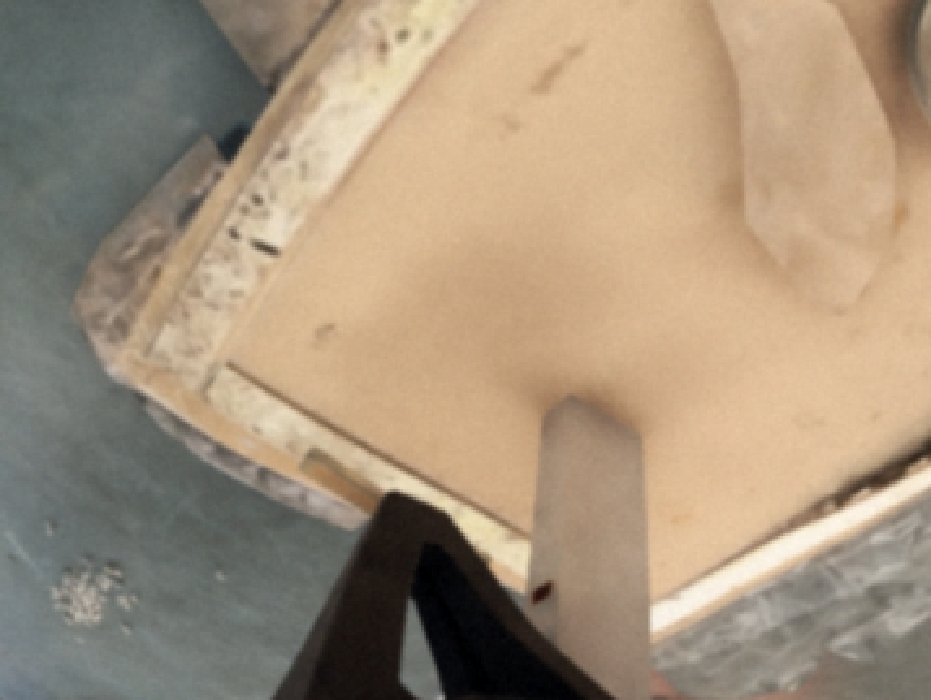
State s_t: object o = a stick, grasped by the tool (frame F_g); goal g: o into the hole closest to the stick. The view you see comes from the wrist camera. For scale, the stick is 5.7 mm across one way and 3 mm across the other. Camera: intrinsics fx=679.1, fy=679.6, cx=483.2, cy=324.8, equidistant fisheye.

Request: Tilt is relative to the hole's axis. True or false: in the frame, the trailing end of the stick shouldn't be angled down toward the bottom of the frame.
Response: False
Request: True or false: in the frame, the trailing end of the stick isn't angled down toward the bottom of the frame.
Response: True
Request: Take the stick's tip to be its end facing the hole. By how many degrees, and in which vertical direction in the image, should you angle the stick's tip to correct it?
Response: 4.7° up
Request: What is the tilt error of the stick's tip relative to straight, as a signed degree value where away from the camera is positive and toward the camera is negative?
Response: -4.7°
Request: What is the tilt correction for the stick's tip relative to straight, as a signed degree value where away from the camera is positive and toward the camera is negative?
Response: +4.7°
